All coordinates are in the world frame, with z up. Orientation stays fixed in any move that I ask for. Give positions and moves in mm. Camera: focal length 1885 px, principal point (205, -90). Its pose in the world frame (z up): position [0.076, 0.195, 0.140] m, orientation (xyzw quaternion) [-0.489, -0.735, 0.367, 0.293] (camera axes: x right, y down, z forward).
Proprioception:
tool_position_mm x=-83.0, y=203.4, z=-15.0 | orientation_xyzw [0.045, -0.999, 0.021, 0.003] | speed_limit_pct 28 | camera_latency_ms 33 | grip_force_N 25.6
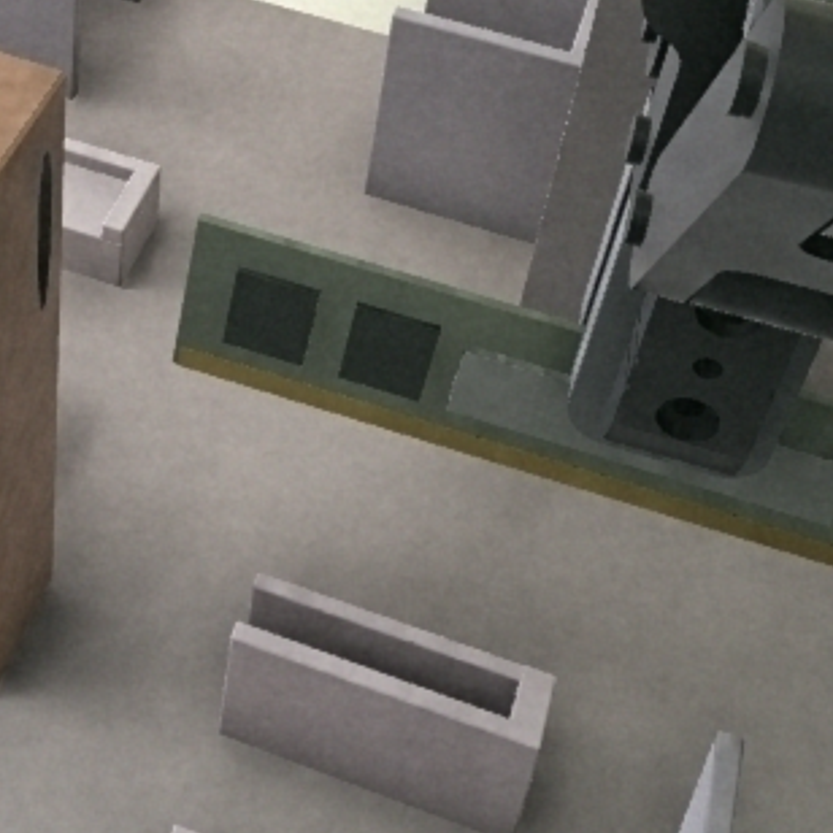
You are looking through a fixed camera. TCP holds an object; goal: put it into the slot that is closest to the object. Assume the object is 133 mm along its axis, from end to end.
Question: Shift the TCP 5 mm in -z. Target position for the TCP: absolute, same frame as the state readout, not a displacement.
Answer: x=-83.0, y=203.4, z=-20.0

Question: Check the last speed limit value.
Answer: 28%

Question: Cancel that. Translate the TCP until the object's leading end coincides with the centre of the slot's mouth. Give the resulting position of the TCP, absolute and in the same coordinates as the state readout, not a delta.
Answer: x=-81.5, y=185.6, z=-11.6
